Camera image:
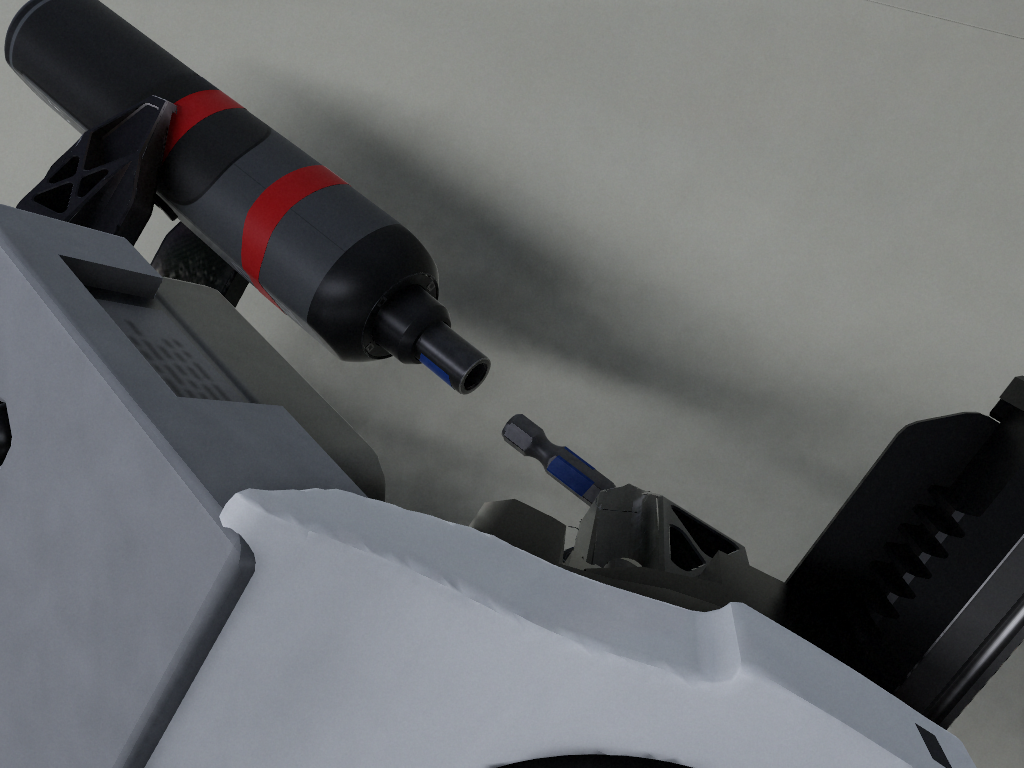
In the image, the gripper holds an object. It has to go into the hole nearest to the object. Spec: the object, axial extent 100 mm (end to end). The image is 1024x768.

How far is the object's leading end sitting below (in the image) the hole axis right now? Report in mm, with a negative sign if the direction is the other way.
3.4
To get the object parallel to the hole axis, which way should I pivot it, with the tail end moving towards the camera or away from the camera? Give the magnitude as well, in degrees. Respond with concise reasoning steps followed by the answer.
If it were straight, the object would be seen about 69° from end-on
It's seen about 75° from end-on
Its tail end leans 75 - 69 = 6° away from the camera, so its leading end points towards the camera
=> Towards, 6°
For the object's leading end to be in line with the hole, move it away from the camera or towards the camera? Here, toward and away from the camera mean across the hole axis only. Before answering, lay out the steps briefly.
Leading end at [509, 424], hole at [475, 376]
Gap along the axis ≈ 14.7 mm
Pushed straight in, it lands at [461, 384]
Its miss has a component of 6.0 px towards the camera
Scale that way ≈ 1.9 px/mm
Offset = 6.0 / 1.9 = 3.2 mm
=> Away
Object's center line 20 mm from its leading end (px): [583, 480]
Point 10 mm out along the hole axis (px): [507, 402]
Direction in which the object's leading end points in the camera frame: [-0.77, -0.57, 0.28]
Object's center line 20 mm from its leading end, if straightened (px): [579, 481]
